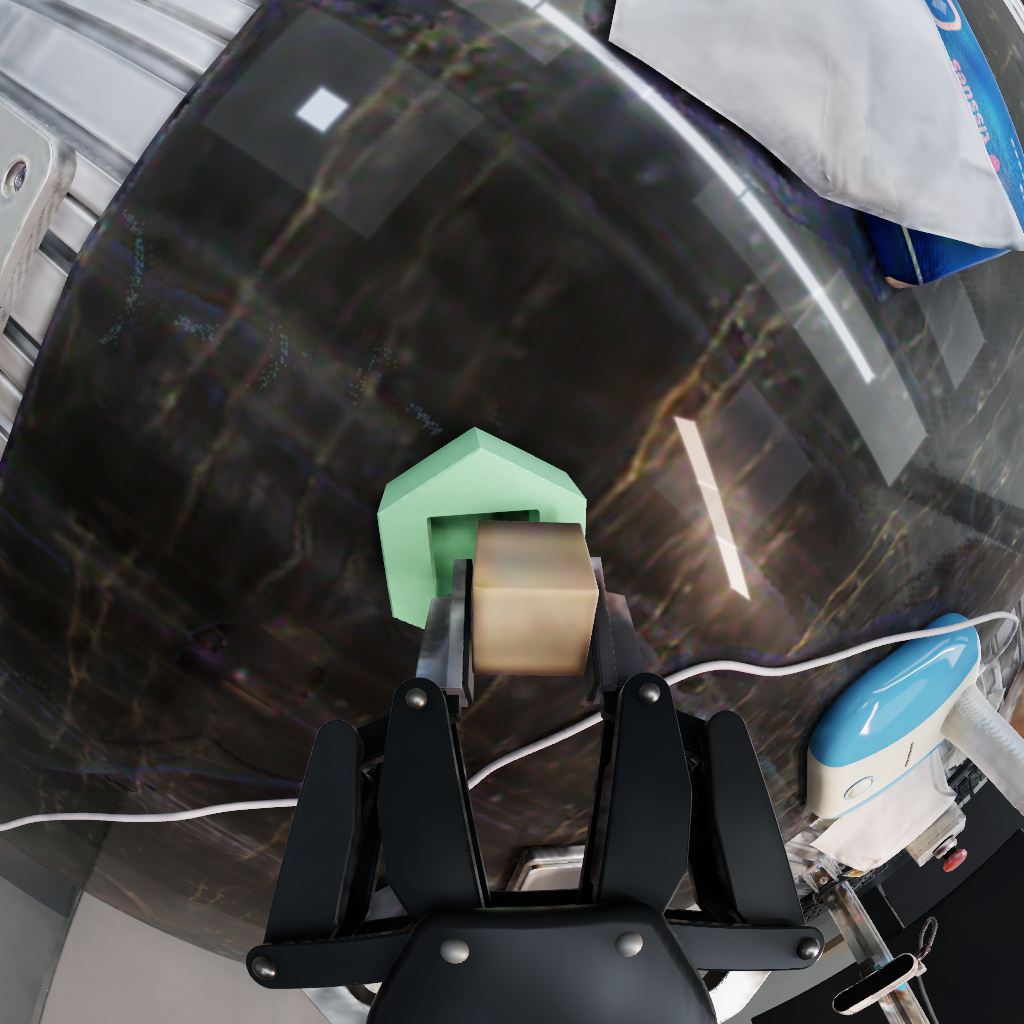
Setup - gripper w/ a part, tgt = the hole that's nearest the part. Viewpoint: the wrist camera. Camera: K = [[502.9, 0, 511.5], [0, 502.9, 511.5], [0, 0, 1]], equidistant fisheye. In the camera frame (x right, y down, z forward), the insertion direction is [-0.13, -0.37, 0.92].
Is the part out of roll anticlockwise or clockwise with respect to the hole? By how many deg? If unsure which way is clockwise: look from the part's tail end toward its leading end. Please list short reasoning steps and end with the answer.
Across its leading end, its midline runs from (477, 560) to (576, 563)
Matched to the hole, that would run from (477, 563) to (576, 561)
So it's rolled about 3° clockwise
Final answer: 3° clockwise
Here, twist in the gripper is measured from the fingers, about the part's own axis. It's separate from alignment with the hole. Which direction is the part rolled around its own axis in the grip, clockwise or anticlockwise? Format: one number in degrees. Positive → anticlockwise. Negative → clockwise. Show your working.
Across its leading end, its midline runs from (477, 560) to (576, 563)
Square in the fingers, that would run from (477, 563) to (576, 561)
So it's rolled about 3° clockwise
Final answer: -3
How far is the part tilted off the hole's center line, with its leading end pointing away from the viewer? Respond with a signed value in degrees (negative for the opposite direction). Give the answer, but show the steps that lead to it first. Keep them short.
Leading end at (527, 562)
30 mm back along its center line: (531, 626)
If it were straight, that would be at (545, 616)
The difference has a component of 6.8 px away from the viewer
At about 3.13 px/mm, that's 6.8 / 3.13 = 2.2 mm
Its tail end leans asin(2.2 / 30) = 4° that way, so its leading end points toward the viewer
Final answer: -4
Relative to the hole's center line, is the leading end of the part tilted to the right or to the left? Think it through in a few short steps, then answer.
Leading end at (527, 562)
30 mm back along its center line: (531, 626)
If it were straight, that would be at (545, 616)
The difference has a component of 15.8 px to the left
At about 3.9 px/mm, that's 15.8 / 3.9 = 4.1 mm
Its tail end leans asin(4.1 / 30) = 8° that way, so its leading end points to the right
Final answer: right
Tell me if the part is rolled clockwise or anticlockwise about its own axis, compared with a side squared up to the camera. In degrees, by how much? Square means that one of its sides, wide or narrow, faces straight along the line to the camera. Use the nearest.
7° clockwise
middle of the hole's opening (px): (485, 562)
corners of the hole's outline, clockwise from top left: (426, 517), (539, 509), (539, 601), (436, 610)
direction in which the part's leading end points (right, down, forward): [-0.01, -0.47, 0.88]
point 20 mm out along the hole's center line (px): (491, 595)
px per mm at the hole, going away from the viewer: 2.8
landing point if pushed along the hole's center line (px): (525, 557)
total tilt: 9°
